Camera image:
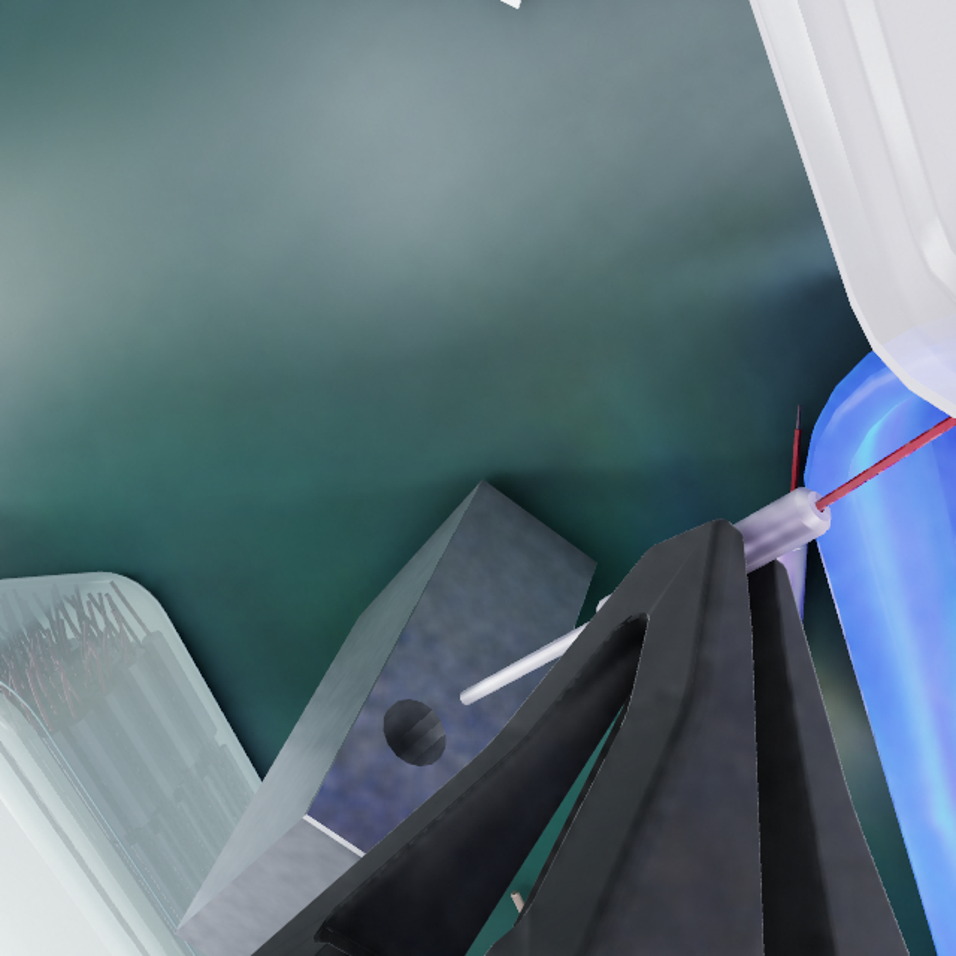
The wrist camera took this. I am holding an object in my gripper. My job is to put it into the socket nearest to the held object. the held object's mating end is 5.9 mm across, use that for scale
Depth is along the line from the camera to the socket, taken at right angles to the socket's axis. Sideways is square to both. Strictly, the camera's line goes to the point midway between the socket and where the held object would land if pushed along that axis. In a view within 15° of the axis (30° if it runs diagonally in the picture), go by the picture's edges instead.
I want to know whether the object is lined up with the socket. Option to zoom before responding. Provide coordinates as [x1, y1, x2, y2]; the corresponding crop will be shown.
[270, 560, 580, 870]
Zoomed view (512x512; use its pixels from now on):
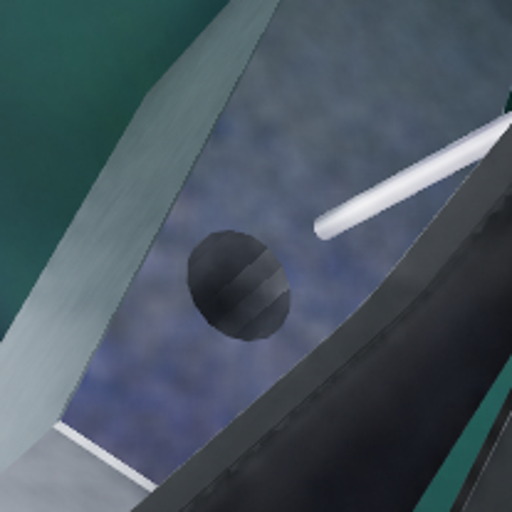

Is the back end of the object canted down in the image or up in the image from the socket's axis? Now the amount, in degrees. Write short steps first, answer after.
Leading end at (321, 229)
20 mm back along its center line: (445, 161)
If it were straight, that would be at (431, 133)
The difference has a component of 29.5 px down in the image
At about 11.2 px/mm, that's 29.5 / 11.2 = 2.6 mm
Its back end leans asin(2.6 / 20) = 7° that way, so its leading end points up in the image
So: down, 7°

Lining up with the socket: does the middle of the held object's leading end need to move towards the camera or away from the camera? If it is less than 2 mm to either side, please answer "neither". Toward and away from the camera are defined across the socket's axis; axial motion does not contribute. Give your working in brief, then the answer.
Leading end at (321, 229), socket at (239, 284)
Gap along the axis ≈ 9.8 mm
Pushed straight in, it lands at (272, 271)
Its miss has a component of 34.1 px away from the camera
Scale that way ≈ 7.91 px/mm
Offset = 34.1 / 7.91 = 4.3 mm
So: towards

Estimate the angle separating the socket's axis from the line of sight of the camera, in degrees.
38°

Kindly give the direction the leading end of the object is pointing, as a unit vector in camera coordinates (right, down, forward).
[-0.57, 0.45, 0.69]

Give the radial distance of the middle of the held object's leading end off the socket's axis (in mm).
4.5 mm
